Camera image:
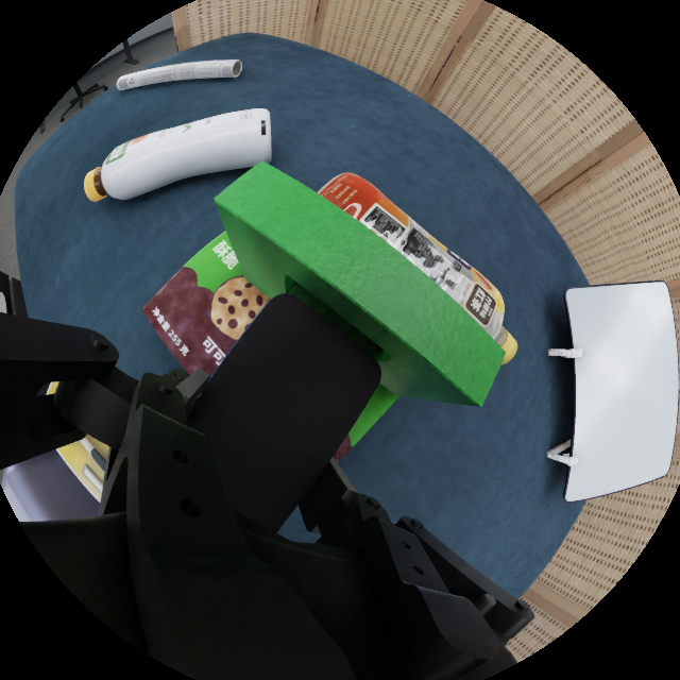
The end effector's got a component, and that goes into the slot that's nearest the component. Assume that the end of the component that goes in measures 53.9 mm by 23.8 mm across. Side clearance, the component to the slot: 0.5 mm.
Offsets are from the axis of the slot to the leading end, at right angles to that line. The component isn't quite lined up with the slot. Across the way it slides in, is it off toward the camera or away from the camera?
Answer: toward

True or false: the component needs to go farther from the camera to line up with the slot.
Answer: True

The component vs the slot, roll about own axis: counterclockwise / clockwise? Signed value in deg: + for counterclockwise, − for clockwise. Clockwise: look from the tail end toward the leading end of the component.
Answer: -13

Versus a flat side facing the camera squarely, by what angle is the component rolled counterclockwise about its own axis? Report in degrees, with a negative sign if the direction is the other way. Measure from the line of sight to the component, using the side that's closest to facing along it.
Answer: -15

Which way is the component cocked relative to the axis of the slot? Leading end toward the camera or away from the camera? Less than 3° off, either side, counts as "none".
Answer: none

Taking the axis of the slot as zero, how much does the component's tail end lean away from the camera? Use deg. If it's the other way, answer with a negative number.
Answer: -1

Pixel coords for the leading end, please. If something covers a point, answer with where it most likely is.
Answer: (331, 329)

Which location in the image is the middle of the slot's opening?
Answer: (334, 322)

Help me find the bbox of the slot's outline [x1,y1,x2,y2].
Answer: [284, 272, 395, 362]

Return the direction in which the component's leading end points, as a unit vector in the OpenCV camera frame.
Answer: [0.55, -0.80, 0.24]

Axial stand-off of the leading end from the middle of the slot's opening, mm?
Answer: 4.3 mm

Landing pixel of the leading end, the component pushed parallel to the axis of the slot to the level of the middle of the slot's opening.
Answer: (337, 321)

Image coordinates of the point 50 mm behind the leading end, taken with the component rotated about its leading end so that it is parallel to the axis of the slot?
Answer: (256, 428)
